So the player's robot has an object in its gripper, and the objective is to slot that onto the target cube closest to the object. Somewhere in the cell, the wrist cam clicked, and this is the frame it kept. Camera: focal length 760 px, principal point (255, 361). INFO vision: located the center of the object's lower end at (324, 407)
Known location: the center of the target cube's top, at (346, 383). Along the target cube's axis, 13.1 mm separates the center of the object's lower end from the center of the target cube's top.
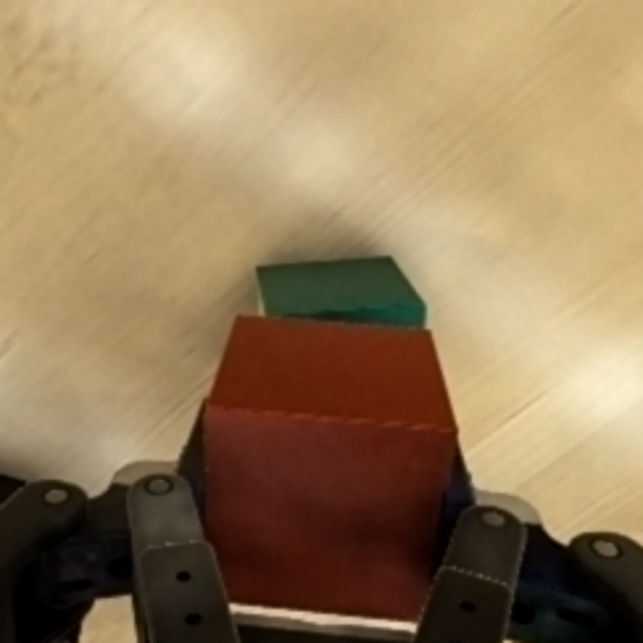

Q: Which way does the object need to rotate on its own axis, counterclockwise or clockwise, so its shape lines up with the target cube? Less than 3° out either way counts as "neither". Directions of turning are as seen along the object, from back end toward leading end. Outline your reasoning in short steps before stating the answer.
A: Across its leading end, its midline runs from (232, 399) to (418, 415)
Matched to the target cube, that would run from (232, 407) to (419, 407)
So it's rolled about 6° clockwise
So: Counterclockwise
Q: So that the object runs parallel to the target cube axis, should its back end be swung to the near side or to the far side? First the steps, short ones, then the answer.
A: If it were straight, the object would be seen about 30° from end-on
It's seen about 28° from end-on
Its back end leans 30 - 28 = 2° to the near side, so its leading end points to the far side
So: Far side
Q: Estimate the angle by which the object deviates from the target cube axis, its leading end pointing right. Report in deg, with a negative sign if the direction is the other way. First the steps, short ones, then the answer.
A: Leading end at (324, 407)
30 mm back along its center line: (322, 469)
If it were straight, that would be at (343, 469)
The difference has a component of 19.4 px left
At about 4.32 px/mm, that's 19.4 / 4.32 = 4.5 mm
Its back end leans asin(4.5 / 30) = 9° that way, so its leading end points right
So: 9
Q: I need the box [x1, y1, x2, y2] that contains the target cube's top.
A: [264, 303, 427, 456]
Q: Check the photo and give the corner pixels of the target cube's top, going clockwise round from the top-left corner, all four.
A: (264, 316), (427, 303), (421, 444), (271, 456)
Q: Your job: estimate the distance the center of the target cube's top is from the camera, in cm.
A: 21.7 cm
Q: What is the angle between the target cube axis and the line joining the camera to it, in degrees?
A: 29°
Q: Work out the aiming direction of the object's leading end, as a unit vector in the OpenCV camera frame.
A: [0.10, -0.42, 0.90]
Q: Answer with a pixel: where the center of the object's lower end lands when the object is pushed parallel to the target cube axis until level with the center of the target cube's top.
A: (317, 385)
